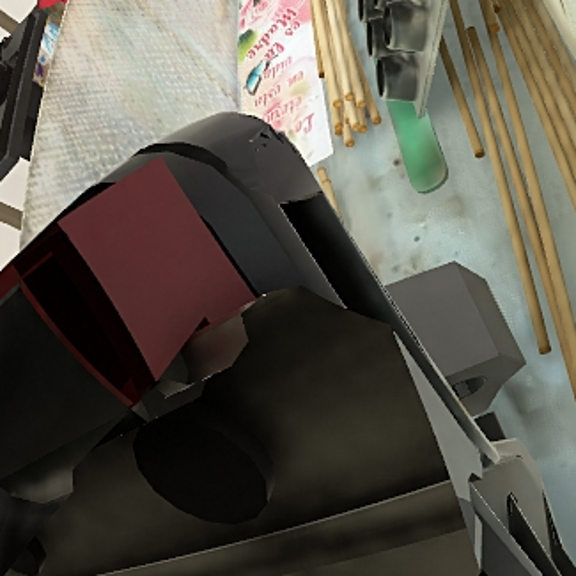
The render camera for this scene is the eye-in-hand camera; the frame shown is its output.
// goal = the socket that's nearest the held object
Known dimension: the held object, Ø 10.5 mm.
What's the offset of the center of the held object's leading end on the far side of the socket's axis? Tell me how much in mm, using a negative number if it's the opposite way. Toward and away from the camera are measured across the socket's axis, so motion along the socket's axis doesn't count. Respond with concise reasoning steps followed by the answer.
Leading end at [474, 420], socket at [460, 391]
Gap along the axis ≈ 5.6 mm
Pushed straight in, it lands at [465, 399]
Its miss has a component of 9.9 px away from the camera
Scale that way ≈ 1.11 px/mm
Offset = 9.9 / 1.11 = 8.9 mm
Answer: 8.9
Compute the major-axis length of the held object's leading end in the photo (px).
44 px
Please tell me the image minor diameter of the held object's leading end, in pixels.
3 px
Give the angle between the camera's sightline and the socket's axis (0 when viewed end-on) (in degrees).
75°
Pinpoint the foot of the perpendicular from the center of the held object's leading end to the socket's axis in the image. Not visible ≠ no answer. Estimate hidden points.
[470, 413]
